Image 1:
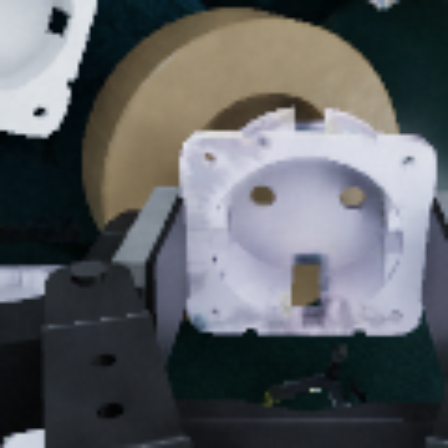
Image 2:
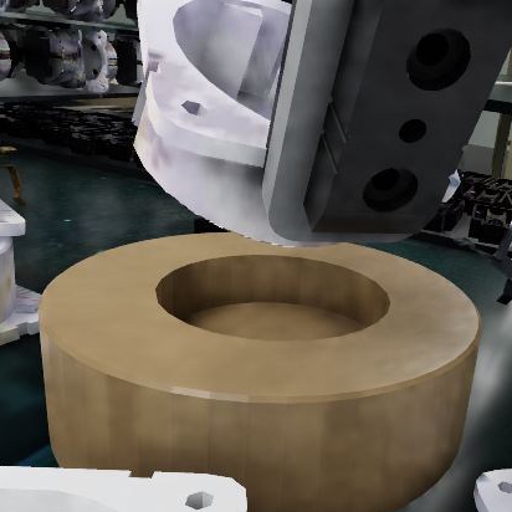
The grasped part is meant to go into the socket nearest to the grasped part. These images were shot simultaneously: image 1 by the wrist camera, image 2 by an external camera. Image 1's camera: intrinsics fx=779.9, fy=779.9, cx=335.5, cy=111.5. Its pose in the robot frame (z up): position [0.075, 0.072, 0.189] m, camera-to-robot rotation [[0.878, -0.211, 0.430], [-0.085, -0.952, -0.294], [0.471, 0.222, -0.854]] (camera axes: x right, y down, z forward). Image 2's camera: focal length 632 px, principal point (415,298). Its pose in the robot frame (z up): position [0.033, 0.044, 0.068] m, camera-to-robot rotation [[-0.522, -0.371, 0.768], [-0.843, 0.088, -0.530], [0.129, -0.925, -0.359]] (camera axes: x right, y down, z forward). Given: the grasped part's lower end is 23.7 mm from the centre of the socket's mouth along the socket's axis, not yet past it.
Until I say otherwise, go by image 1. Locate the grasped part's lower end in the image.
(307,193)
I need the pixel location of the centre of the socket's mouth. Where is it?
(265,178)
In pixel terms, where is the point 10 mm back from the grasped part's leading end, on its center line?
(307,218)
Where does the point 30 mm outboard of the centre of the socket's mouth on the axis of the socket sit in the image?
(322,221)
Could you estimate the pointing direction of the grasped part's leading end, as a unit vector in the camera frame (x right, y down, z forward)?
[-0.03, -0.41, 0.91]
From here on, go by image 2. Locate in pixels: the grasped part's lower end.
(261,163)
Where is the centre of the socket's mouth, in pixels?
(277,291)
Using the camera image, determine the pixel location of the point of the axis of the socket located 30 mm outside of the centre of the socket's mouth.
(286,127)
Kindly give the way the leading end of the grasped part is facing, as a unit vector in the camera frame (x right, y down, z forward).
[-0.46, 0.66, 0.60]
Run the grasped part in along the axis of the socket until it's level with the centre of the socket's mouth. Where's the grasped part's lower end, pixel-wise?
(256,292)
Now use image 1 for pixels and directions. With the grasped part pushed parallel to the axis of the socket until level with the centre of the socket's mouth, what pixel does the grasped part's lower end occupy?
(264,163)
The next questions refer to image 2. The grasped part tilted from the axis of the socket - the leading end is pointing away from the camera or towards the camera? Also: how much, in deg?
23.3° away
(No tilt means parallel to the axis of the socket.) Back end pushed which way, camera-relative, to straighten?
Away from the camera.
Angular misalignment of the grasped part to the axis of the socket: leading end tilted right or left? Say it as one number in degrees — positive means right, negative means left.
-16.1
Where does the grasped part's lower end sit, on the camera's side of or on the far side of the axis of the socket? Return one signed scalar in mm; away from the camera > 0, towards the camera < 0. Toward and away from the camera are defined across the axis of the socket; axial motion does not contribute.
-1
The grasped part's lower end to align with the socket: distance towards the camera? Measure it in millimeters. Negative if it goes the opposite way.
-1
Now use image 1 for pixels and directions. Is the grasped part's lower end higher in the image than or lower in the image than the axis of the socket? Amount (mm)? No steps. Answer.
4 mm higher
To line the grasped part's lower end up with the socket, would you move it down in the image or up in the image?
down
